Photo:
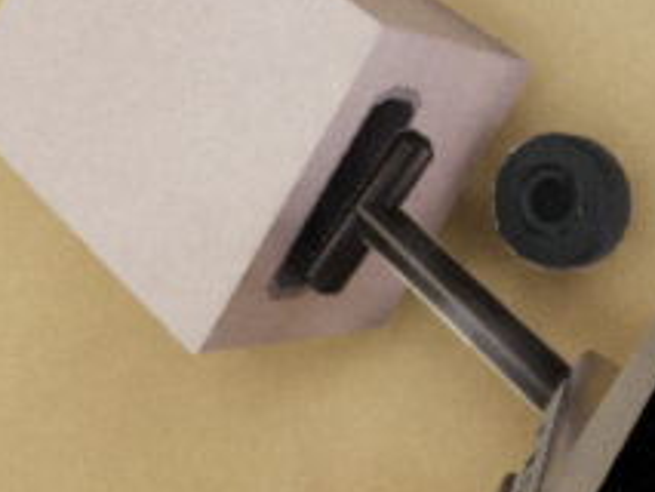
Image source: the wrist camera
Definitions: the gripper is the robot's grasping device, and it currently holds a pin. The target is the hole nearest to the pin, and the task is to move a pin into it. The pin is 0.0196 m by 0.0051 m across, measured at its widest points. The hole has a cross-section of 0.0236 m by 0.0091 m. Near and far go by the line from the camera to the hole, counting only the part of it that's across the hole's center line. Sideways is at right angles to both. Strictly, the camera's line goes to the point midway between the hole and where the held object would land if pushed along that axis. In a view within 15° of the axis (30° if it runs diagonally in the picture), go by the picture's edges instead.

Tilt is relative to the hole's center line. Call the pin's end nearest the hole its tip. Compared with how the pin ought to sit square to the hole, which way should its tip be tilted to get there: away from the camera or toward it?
Toward it
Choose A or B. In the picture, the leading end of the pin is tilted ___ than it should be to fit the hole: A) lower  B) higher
B
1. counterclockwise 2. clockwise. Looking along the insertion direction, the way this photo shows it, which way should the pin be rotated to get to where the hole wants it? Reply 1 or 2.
1
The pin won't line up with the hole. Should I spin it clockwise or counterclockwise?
Spin it 6° counterclockwise.
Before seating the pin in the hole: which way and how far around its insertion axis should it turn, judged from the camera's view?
counterclockwise 6°
